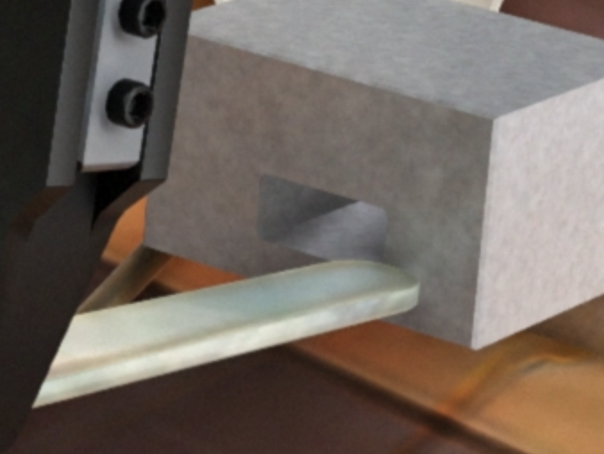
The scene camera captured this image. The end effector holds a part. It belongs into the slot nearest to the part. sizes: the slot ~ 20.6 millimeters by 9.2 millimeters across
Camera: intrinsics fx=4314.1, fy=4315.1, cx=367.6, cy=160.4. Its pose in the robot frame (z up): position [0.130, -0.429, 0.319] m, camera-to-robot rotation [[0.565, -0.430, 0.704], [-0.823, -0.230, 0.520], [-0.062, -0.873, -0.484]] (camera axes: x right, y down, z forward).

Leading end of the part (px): (397, 279)
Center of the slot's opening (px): (320, 223)
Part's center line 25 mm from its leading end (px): (275, 308)
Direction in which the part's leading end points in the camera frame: [0.62, -0.13, 0.77]
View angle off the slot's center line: 38°

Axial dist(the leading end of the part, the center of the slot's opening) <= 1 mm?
Yes
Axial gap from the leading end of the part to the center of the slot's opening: 0.7 mm
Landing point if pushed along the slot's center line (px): (400, 278)

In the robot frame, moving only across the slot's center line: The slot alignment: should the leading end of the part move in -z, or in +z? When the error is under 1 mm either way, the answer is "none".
+z

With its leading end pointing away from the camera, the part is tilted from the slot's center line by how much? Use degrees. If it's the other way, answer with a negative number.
-2

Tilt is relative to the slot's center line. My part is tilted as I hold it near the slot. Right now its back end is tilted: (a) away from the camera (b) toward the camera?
a

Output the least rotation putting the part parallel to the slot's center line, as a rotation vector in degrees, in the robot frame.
[1, -4, 5]

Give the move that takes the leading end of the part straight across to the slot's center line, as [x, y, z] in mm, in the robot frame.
[1.0, 13.2, 4.1]

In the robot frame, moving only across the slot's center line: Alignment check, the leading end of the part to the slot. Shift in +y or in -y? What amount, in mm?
13.2 mm +y

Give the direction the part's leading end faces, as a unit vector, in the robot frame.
[0.95, -0.08, -0.30]

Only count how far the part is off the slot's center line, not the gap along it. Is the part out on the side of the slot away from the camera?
No

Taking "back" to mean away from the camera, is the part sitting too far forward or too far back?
too far forward

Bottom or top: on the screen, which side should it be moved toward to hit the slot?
top

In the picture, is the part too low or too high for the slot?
It's too low in the picture.

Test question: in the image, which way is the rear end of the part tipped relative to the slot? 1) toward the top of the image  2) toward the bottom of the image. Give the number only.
1

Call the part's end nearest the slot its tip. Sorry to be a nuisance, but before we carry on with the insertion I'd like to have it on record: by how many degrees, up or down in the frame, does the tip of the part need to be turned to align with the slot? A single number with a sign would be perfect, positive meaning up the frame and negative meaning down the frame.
+6°

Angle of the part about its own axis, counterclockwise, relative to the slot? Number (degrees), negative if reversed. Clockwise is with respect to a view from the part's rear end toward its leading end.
0
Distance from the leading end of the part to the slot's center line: 13.9 mm
